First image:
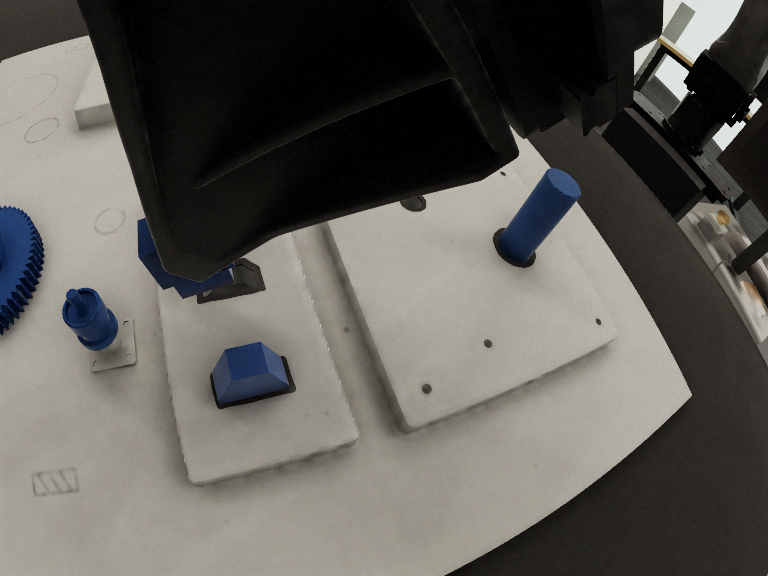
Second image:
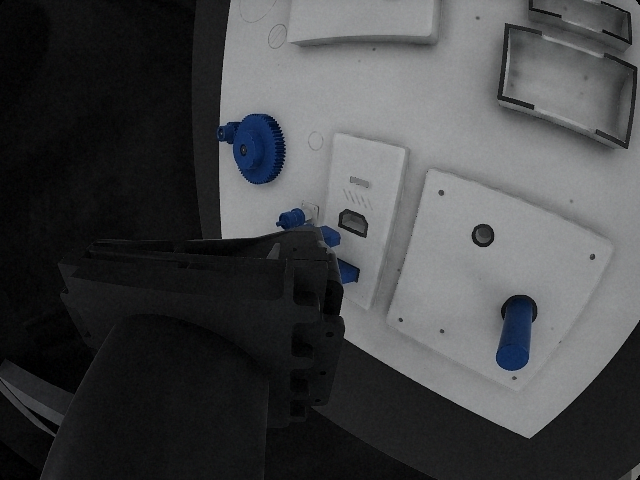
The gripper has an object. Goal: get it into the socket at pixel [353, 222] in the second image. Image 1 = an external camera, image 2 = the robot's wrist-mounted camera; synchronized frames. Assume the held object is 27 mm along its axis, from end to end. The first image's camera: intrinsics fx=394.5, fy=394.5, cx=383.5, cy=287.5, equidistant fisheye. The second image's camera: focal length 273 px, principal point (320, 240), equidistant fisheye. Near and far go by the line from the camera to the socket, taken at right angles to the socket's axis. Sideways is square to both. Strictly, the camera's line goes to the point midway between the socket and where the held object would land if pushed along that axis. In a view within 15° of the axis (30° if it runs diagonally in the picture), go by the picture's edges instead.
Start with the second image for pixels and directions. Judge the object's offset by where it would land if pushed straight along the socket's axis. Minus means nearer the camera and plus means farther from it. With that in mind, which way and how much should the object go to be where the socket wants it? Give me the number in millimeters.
-10 mm
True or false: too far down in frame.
True
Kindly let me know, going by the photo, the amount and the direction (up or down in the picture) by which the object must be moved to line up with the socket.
Up, 1 mm
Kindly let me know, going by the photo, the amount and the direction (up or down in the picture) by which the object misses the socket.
Down, 1 mm
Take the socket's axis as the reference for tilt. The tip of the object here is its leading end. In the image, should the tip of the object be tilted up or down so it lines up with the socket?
up
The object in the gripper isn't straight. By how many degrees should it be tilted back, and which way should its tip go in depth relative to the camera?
8°, tip away from the camera
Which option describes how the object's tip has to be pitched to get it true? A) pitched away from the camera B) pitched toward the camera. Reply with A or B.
A
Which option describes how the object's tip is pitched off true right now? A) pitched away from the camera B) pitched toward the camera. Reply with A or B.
B
